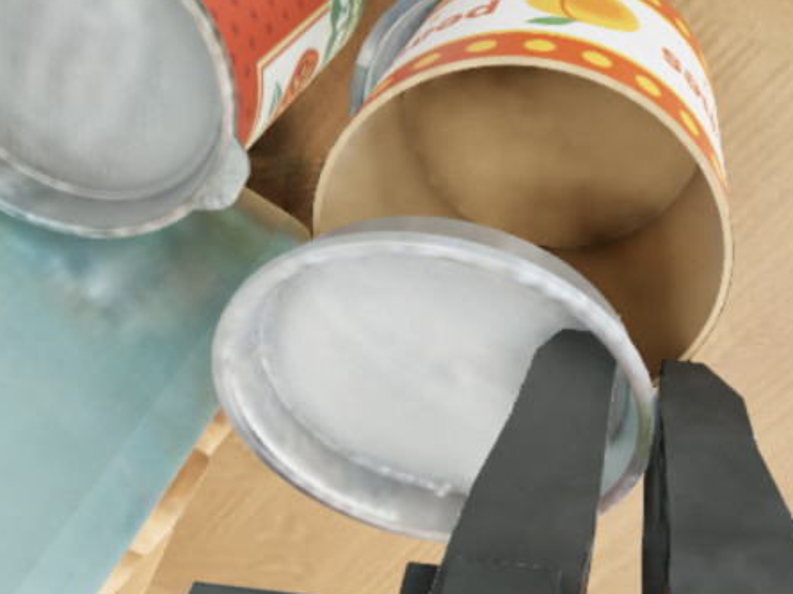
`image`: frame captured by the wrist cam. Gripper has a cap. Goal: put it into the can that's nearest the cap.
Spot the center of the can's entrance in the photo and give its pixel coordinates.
(520, 253)
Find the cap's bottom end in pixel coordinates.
(446, 364)
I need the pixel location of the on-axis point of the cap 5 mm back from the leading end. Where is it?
(438, 390)
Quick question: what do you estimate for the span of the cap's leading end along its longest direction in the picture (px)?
387
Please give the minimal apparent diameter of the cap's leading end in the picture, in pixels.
260
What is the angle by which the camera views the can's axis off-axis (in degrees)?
34
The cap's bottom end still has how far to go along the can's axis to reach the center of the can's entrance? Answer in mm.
6 mm
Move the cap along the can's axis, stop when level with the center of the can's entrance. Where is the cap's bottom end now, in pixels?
(454, 339)
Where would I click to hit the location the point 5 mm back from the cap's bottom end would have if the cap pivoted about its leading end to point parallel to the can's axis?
(439, 386)
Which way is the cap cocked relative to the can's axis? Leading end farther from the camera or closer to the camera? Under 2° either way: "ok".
Closer
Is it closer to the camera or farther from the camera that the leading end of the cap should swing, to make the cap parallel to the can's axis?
Farther
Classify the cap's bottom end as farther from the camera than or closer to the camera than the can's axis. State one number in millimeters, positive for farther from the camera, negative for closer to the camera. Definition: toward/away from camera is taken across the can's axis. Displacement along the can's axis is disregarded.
19
